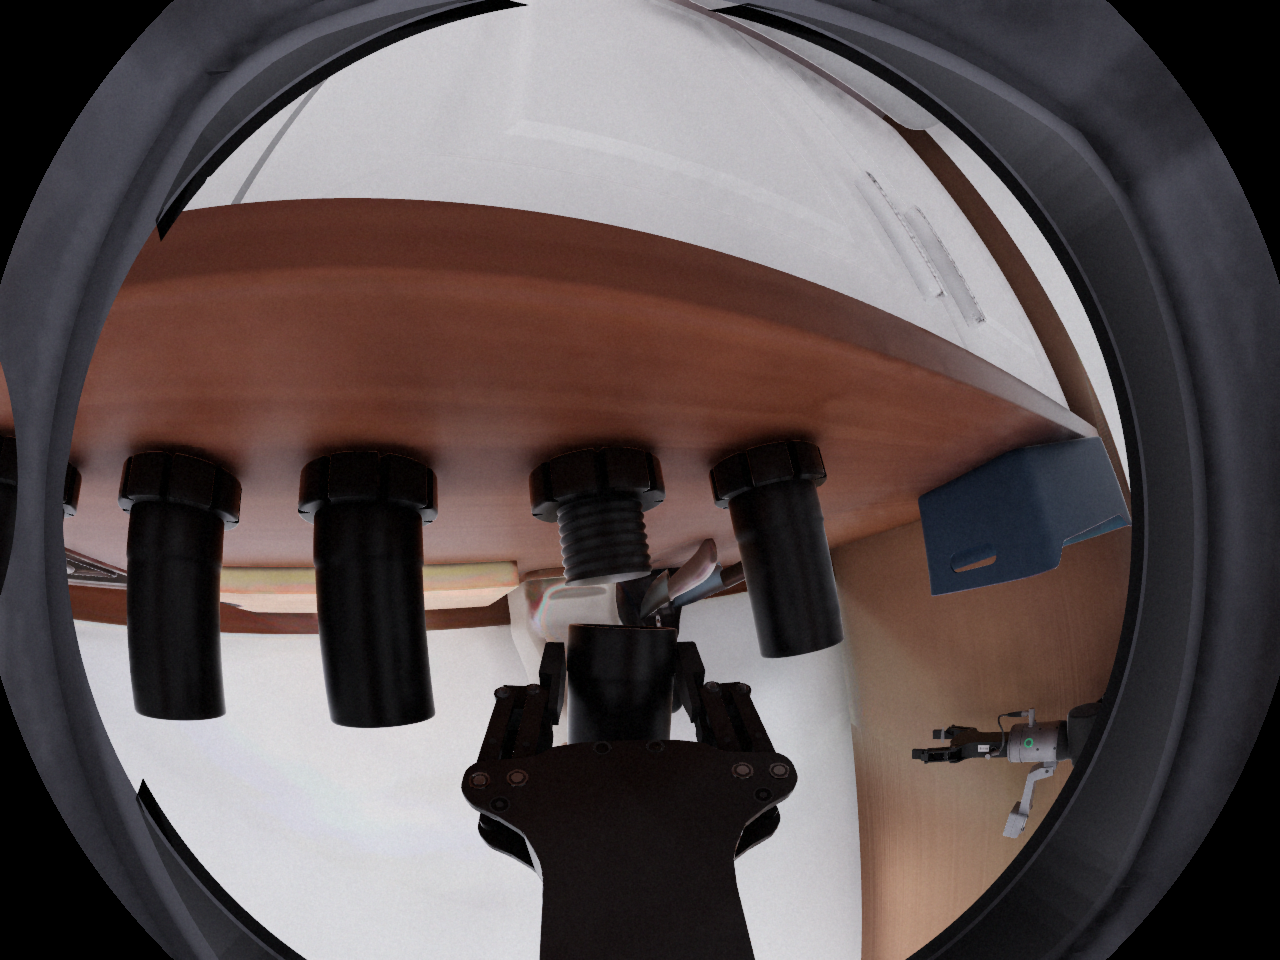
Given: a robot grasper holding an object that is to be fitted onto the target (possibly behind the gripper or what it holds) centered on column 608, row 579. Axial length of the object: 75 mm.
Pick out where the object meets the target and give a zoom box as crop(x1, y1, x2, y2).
crop(550, 560, 780, 790)
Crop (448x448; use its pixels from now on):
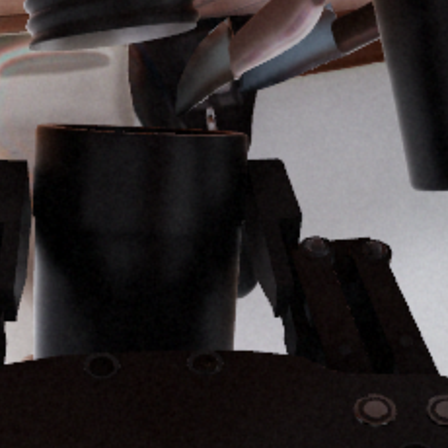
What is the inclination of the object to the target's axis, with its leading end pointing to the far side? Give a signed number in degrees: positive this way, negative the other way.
-1
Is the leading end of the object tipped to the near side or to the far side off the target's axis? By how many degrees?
Near side, 1 degree
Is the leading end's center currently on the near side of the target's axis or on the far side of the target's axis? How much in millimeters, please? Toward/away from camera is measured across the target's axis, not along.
Unclear from this view: probably between 11.0 mm to the near side and 7.0 mm to the far side. I'd look again from closer, or from another side.
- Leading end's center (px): x=142, y=129
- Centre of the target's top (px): x=113, y=38
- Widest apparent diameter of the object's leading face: 211 px
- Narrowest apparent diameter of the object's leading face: 7 px
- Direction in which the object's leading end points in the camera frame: [0.04, -0.96, 0.28]
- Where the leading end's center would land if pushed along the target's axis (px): x=128, y=37
